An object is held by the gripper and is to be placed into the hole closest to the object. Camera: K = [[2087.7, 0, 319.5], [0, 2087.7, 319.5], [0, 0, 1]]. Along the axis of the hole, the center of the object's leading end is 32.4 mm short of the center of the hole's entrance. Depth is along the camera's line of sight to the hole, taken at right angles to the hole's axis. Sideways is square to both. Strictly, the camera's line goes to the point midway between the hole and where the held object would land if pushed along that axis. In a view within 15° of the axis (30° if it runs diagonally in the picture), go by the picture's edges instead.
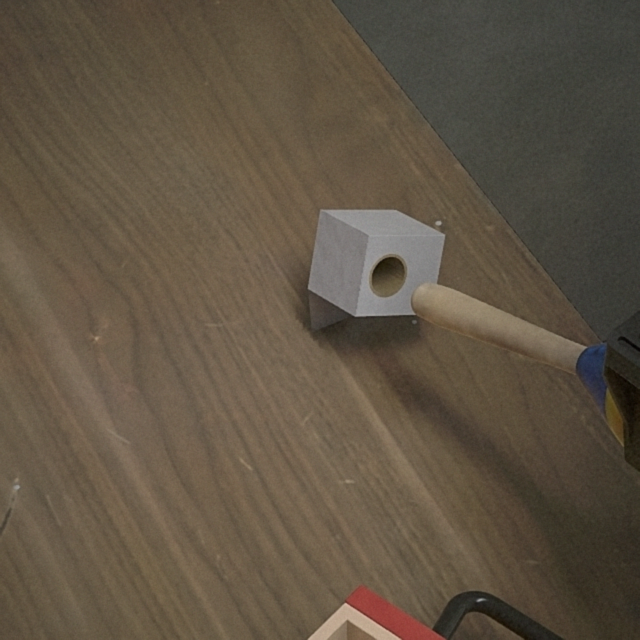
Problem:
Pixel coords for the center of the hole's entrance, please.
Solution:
(388, 275)

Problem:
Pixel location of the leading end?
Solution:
(420, 297)

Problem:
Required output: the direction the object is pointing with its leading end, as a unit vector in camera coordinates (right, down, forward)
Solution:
[-0.62, -0.27, 0.74]

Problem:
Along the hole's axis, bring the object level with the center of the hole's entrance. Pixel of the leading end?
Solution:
(379, 274)

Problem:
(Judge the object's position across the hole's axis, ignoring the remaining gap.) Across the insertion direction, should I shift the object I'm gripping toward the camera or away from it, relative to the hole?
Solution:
I should shift it away from the camera.

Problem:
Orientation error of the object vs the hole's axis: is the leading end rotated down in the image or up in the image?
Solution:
Down

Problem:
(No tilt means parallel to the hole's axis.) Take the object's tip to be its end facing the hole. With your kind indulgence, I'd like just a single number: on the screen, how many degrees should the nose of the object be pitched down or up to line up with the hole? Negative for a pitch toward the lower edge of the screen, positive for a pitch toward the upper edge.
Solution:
+5°

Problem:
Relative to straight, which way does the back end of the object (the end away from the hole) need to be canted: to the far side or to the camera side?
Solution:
Camera side

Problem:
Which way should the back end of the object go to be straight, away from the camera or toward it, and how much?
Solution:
Toward the camera, 5 degrees.
